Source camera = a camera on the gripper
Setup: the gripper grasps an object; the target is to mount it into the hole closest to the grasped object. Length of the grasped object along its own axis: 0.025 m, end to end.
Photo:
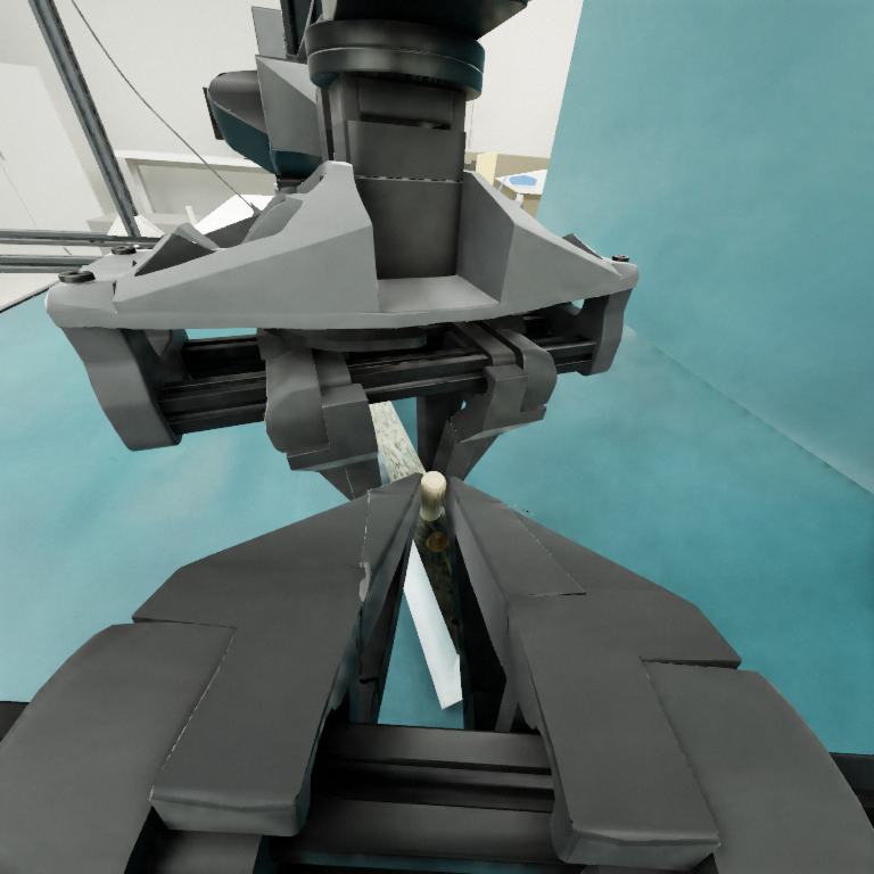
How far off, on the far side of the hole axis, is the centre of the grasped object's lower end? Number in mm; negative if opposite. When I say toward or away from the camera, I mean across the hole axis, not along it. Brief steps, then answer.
Lower end at (429, 513), hole at (437, 541)
Gap along the axis ≈ 3.2 mm
Pushed straight in, it lands at (429, 518)
Its miss has a component of 22.1 px farther from the camera
Scale that way ≈ 2.33 px/mm
Offset = 22.1 / 2.33 = 9.5 mm
So: 9.5

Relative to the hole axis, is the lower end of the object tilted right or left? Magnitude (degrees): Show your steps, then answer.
Lower end at (429, 513)
20 mm back along its center line: (433, 486)
If it were straight, that would be at (433, 474)
The difference has a component of 1.4 px right
At about 3.08 px/mm, that's 1.4 / 3.08 = 0.5 mm
Its back end leans asin(0.5 / 20) = 1° that way, so its lower end points left
So: left, 1 deg

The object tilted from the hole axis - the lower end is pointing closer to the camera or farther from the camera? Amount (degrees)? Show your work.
Lower end at (429, 513)
20 mm back along its center line: (433, 486)
If it were straight, that would be at (433, 474)
The difference has a component of 10.6 px closer to the camera
At about 2.25 px/mm, that's 10.6 / 2.25 = 4.7 mm
Its back end leans asin(4.7 / 20) = 14° that way, so its lower end points farther from the camera
So: farther, 14 deg

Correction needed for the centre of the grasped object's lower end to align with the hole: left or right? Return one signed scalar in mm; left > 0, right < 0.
-3.8
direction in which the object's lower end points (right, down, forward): [-0.07, 0.60, 0.80]
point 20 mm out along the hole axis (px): (441, 504)
